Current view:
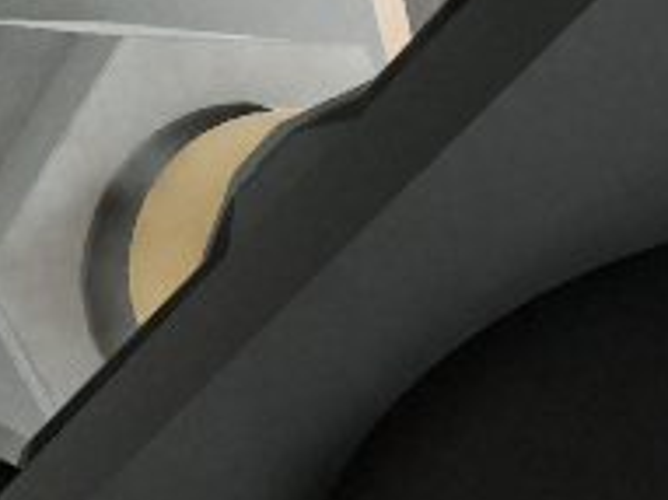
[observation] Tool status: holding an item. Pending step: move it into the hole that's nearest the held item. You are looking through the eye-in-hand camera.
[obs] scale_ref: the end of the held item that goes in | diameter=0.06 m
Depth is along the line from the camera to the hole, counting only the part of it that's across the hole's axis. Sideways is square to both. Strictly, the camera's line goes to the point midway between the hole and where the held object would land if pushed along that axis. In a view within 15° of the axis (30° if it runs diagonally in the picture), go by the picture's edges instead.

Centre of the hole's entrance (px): x=239, y=266
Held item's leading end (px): x=266, y=258
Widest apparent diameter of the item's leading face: 295 px
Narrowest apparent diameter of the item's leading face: 261 px
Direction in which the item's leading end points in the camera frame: [-0.38, -0.10, 0.92]
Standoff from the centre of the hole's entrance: 5.8 mm
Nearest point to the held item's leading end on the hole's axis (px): x=251, y=271

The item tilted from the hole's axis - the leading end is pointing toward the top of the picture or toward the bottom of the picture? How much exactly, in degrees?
1° up

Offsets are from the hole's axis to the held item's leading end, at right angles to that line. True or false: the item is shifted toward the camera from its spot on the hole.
False

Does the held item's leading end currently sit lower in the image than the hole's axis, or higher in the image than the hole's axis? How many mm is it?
3.5 mm higher

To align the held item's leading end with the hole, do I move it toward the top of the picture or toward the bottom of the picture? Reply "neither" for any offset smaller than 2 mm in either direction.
Down
